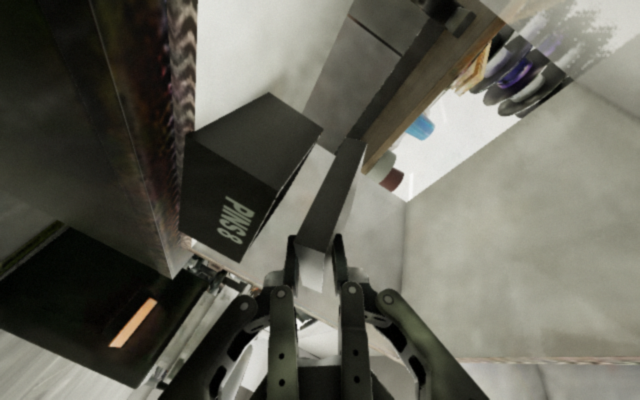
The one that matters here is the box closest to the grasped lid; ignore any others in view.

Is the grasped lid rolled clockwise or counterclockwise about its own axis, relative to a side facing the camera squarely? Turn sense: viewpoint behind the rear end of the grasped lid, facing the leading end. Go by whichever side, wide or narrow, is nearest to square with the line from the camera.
Clockwise

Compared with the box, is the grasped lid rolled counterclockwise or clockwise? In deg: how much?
Counterclockwise, 16.4°

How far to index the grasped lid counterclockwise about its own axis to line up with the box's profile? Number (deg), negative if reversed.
-16.4

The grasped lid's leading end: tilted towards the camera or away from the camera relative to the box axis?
Away

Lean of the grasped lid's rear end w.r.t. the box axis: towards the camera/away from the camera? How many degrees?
Towards, 19.6°

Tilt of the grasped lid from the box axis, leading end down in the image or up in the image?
Down

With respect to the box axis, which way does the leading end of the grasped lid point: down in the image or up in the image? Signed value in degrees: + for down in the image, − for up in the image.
12.4
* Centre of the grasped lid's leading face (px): (322, 216)
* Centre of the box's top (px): (282, 194)
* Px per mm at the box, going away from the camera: 0.0
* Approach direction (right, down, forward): [-0.84, -0.53, -0.12]
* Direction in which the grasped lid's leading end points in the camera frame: [-0.93, -0.30, 0.20]
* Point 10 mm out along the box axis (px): (292, 200)
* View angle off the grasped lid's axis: 80.4°
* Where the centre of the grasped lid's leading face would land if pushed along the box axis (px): (283, 192)
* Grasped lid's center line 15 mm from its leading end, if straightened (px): (336, 225)
